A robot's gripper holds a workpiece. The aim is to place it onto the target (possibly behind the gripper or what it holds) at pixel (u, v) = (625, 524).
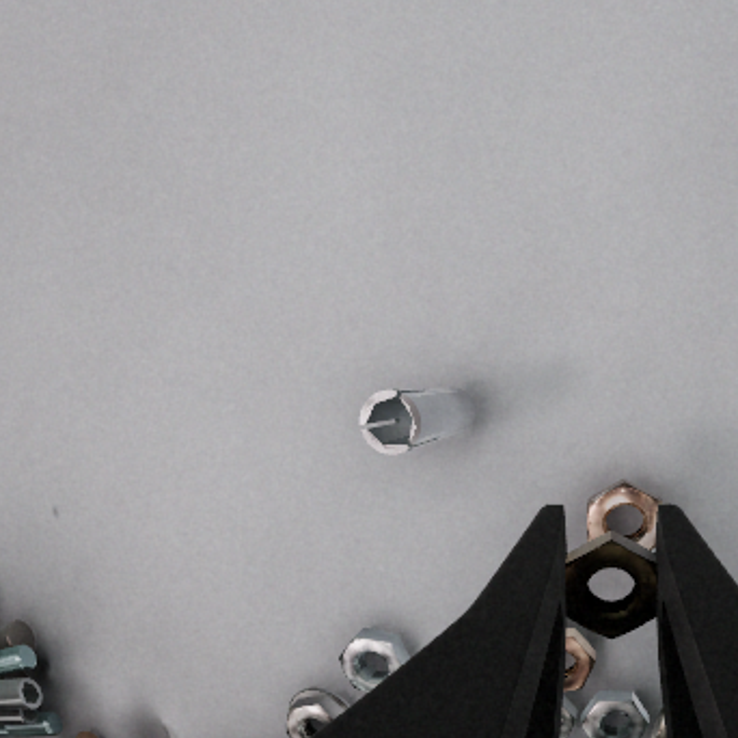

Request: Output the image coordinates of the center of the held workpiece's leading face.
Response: (611, 578)
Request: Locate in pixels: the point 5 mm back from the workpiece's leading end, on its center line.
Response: (611, 587)
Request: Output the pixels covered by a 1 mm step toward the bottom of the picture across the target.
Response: 4.5
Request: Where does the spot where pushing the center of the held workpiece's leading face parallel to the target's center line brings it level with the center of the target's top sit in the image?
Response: (610, 532)
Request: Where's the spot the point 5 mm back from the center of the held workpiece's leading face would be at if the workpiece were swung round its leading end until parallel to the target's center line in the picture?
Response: (611, 587)
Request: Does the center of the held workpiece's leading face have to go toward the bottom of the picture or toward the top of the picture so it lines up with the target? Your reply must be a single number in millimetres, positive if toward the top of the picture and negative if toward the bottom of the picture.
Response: 1.8
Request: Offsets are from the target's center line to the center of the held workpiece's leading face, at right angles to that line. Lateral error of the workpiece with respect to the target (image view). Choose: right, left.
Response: Left
